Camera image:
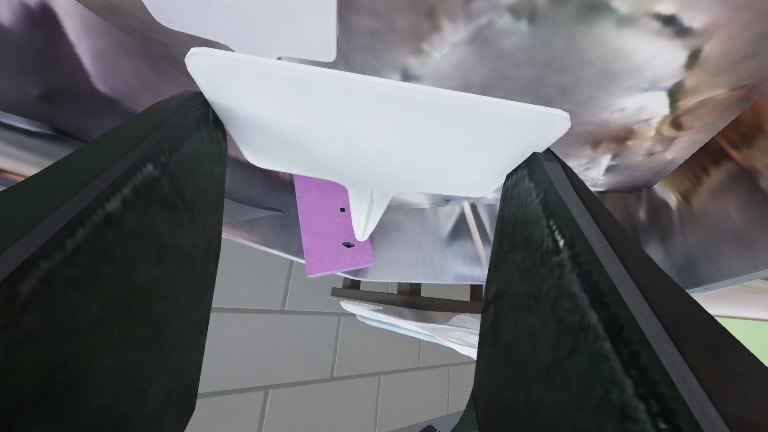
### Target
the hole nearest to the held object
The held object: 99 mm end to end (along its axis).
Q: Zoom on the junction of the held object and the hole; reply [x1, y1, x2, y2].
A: [320, 200, 420, 300]
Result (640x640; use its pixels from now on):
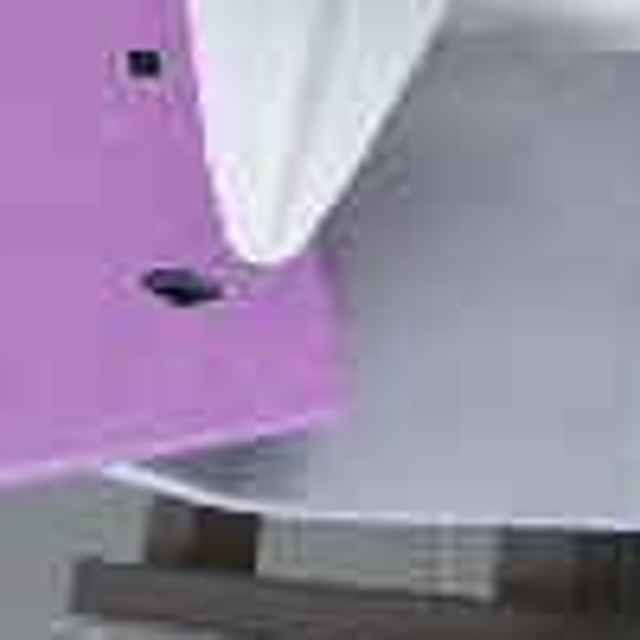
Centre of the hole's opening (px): (183, 285)
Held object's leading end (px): (261, 256)
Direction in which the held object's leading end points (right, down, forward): [-0.13, 0.33, 0.94]
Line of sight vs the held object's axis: 14°
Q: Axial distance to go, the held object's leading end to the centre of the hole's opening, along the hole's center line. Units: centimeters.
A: Hard to tell from nearly end-on: about 1.20 to 2.90 cm. A side view would help.
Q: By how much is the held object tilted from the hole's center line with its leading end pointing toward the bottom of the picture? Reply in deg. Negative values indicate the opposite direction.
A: 4
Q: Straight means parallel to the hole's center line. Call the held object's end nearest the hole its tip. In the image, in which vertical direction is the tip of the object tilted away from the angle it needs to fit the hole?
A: Down
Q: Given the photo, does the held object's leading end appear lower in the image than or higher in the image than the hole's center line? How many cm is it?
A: Lower, 0.12 cm
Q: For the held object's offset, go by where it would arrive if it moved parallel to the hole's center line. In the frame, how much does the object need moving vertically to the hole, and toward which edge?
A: 1.2 mm, toward the top edge
